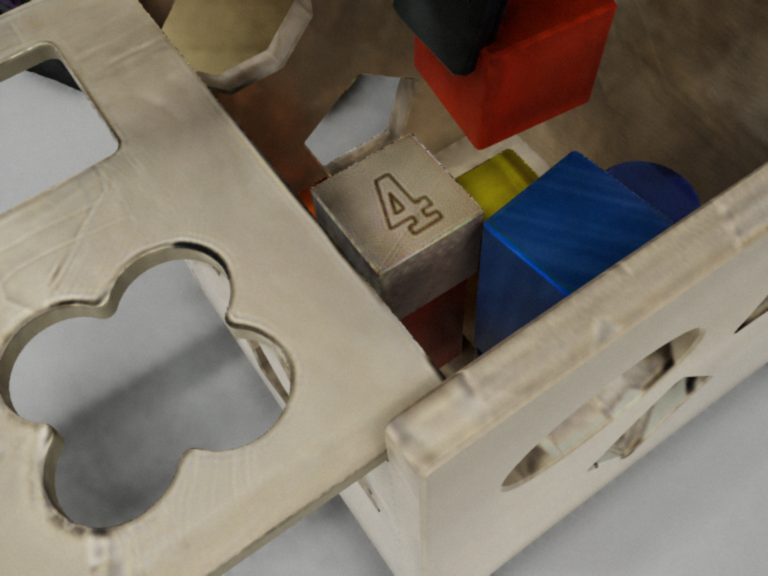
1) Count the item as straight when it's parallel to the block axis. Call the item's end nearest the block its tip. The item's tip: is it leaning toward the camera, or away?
away
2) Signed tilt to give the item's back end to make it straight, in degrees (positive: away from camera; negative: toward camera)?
+2°
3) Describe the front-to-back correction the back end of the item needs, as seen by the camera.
Leaning away from the camera
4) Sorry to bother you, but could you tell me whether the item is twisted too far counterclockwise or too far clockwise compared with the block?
Clockwise
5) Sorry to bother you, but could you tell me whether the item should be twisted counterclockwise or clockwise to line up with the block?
Counterclockwise
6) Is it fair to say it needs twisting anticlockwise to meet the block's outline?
Yes
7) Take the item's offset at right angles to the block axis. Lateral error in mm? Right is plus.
-4 mm
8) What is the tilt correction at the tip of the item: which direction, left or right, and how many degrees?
Right, 2°
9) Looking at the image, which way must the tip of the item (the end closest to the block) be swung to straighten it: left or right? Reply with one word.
right
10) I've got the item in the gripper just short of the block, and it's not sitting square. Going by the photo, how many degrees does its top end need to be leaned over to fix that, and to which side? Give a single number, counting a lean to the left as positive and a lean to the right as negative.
2°
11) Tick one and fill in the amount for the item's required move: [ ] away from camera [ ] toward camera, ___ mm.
Away from camera, 1 mm
